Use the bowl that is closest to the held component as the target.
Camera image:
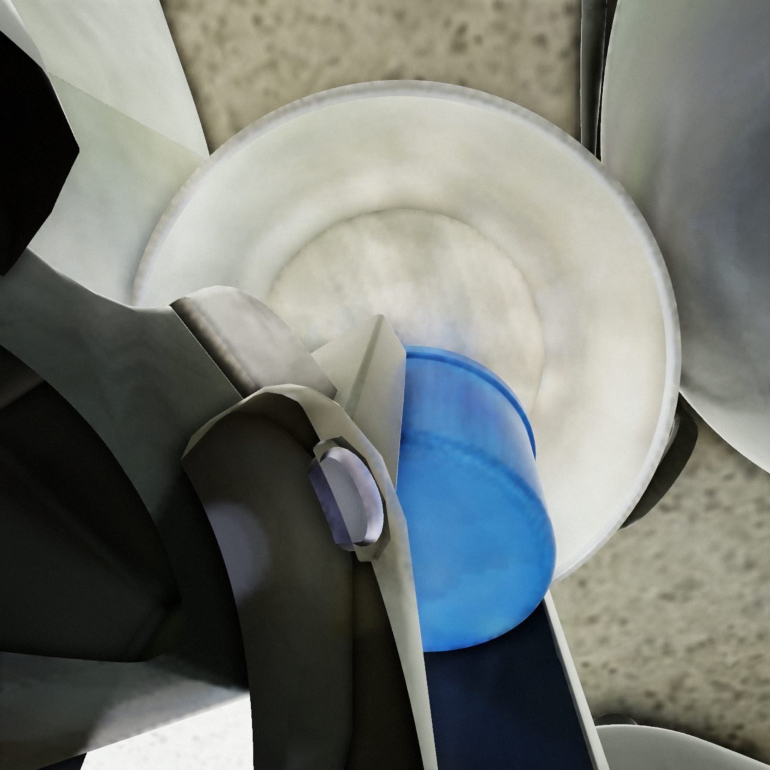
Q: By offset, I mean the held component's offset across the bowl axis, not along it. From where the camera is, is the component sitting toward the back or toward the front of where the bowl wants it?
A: back

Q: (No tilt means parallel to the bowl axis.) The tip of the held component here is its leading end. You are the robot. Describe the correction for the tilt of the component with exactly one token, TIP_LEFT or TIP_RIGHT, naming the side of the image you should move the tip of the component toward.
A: TIP_LEFT

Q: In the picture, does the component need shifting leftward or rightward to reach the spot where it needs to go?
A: It needs shifting leftward.

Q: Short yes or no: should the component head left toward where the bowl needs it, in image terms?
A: Yes

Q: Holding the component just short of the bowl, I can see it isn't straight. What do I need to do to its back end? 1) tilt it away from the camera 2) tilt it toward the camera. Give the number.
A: 2

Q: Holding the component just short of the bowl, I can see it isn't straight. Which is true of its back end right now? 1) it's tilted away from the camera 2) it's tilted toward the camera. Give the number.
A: 1
